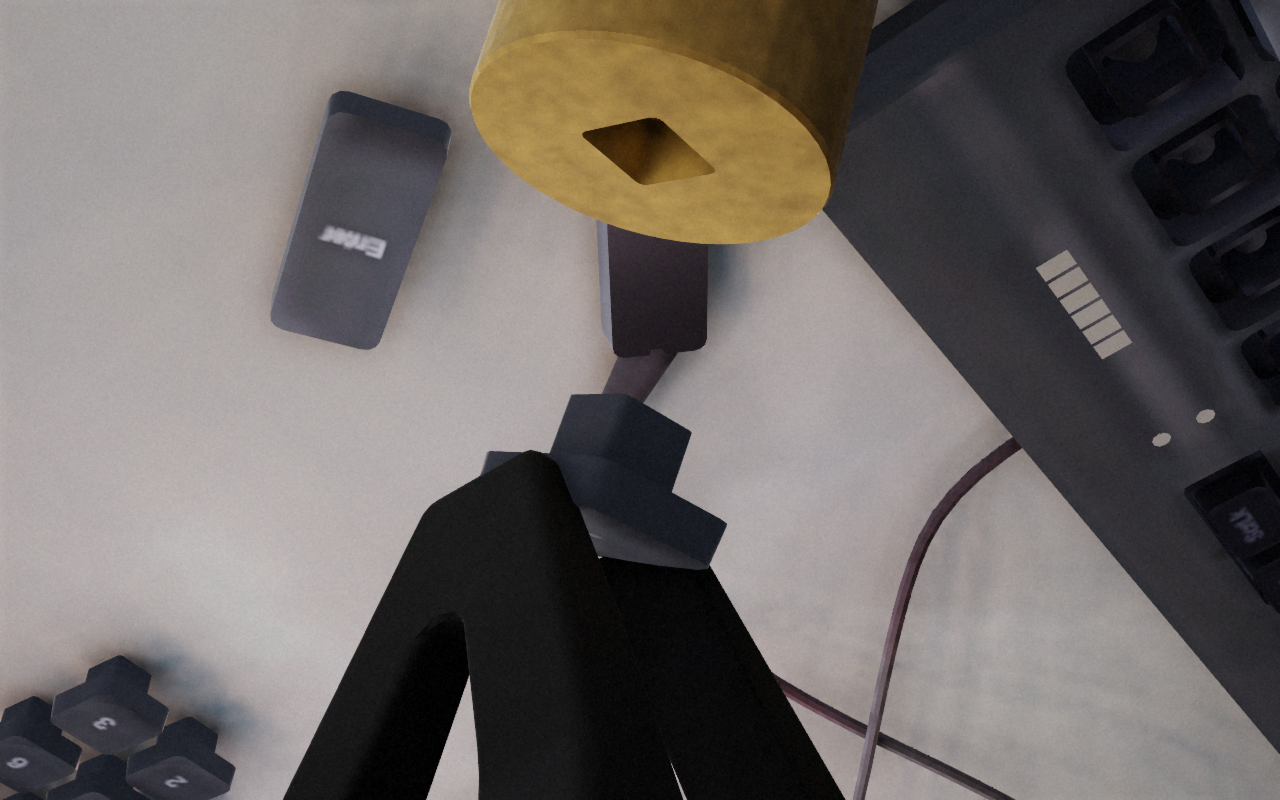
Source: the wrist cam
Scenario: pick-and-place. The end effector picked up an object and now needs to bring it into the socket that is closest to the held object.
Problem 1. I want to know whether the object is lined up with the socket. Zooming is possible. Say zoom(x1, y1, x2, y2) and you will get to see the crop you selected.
zoom(500, 50, 1070, 620)
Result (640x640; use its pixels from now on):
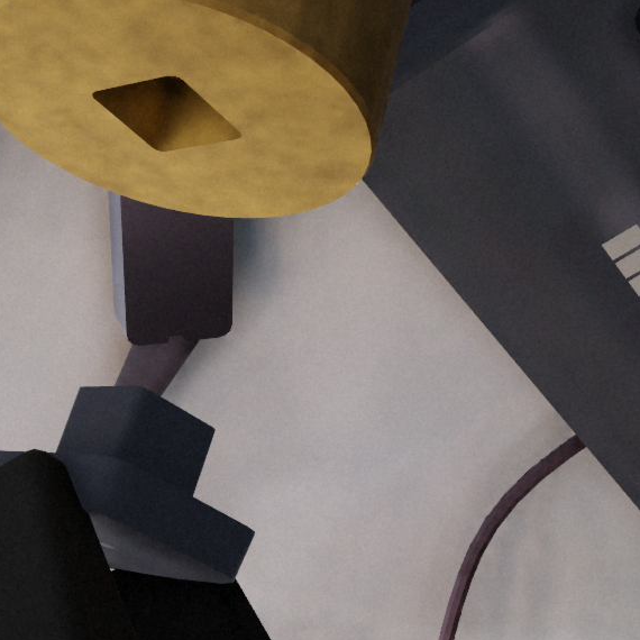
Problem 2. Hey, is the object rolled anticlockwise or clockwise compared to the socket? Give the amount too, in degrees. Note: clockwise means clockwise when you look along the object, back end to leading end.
8° anticlockwise
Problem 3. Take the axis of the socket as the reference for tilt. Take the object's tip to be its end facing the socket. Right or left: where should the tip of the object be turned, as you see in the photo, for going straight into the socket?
left
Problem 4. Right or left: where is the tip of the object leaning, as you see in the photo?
right
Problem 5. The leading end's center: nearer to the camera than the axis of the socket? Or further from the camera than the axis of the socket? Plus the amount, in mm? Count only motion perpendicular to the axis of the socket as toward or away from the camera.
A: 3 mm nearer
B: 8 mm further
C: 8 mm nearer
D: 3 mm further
D
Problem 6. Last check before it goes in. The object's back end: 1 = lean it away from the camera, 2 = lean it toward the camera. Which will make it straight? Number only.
2
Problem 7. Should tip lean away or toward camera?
away
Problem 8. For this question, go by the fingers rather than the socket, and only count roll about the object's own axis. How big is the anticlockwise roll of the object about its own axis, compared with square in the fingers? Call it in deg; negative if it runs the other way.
2
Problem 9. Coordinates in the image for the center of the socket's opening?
(166, 115)
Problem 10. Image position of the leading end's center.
(146, 408)
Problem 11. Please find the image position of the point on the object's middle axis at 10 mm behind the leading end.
(105, 525)
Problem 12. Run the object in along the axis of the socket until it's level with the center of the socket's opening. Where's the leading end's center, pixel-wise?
(218, 149)
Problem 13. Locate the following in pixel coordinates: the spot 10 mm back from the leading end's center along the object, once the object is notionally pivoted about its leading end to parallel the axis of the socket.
(114, 526)
